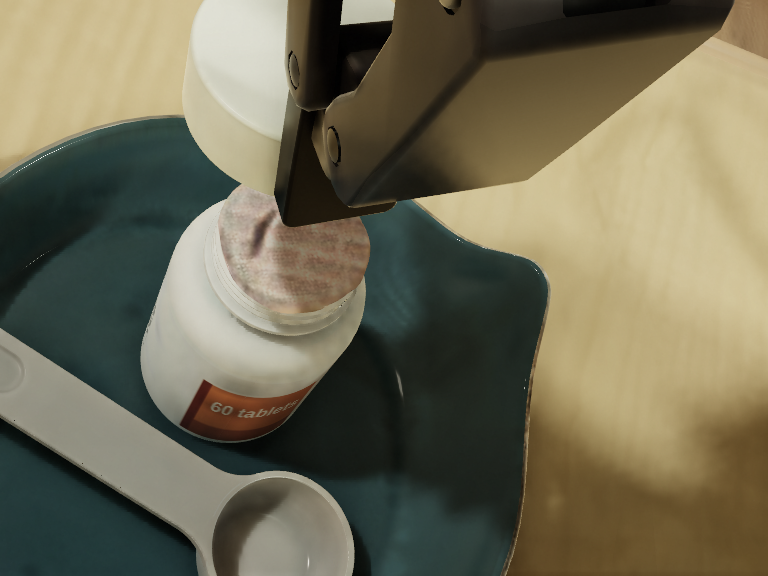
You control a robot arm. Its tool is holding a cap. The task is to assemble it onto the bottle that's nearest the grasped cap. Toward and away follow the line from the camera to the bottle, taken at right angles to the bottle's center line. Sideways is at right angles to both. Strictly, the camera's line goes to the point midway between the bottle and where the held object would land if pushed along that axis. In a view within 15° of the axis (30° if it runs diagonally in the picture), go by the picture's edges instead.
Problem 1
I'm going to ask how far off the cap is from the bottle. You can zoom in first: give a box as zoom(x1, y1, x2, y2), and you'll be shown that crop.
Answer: zoom(20, 0, 490, 470)
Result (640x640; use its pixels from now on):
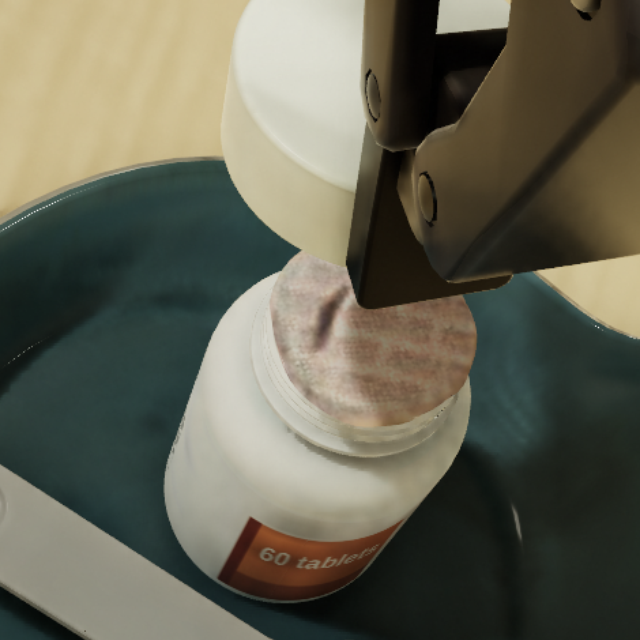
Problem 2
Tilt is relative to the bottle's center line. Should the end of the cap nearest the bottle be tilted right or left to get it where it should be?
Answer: left
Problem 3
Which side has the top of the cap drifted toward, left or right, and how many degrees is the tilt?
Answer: Left, 7°
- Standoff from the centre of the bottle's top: 49.6 mm
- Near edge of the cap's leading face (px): [315, 258]
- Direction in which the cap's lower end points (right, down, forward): [-0.23, 0.50, 0.84]
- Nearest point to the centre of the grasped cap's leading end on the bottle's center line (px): [462, 177]
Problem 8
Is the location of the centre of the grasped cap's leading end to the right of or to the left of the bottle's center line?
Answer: Left
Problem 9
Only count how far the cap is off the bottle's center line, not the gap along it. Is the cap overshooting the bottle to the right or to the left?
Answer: left
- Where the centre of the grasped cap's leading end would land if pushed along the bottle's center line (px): [305, 303]
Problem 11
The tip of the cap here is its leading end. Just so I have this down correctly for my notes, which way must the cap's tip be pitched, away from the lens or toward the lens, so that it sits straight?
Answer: Away
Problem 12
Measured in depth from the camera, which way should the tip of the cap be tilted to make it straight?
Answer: Away from the camera
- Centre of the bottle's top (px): [377, 326]
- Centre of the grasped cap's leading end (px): [377, 147]
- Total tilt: 8°
